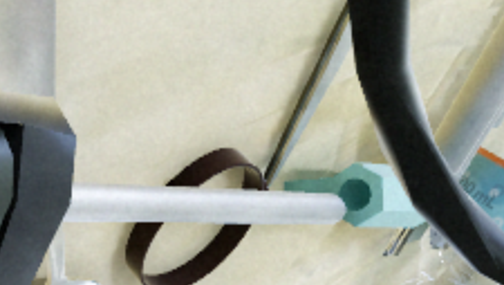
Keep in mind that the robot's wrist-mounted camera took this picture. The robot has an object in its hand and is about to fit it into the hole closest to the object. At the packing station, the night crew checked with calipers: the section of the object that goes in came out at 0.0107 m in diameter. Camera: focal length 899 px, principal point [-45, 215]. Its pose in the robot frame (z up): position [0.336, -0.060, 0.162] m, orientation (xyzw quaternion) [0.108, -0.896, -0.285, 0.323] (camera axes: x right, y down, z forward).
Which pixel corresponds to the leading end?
[334, 209]
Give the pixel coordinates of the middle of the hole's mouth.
[354, 194]
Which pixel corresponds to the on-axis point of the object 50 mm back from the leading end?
[253, 207]
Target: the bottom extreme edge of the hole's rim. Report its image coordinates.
[353, 211]
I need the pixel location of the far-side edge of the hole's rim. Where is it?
[338, 194]
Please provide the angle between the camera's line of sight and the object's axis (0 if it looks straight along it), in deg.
28.3°
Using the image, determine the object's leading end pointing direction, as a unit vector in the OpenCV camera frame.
[0.78, 0.01, 0.63]
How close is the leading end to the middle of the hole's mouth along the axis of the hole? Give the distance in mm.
14.7 mm
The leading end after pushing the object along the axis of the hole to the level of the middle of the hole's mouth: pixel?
[354, 209]
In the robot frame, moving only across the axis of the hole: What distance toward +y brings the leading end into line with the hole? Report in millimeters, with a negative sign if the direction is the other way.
-4.6
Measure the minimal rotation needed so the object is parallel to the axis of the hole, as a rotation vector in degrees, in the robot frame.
[0, -1, -1]
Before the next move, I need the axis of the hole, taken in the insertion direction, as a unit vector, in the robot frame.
[-1.00, 0.00, 0.00]
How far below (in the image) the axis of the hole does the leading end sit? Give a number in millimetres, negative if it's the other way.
5.5
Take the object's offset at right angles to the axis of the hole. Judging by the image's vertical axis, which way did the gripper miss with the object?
Down
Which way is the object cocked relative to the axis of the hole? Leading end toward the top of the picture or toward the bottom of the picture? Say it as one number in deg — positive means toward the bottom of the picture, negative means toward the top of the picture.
-0.1
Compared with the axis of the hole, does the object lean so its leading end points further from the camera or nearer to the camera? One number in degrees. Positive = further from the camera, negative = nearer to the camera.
-0.9
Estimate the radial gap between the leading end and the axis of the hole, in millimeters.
5.5 mm
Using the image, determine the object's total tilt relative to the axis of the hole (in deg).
0.9°
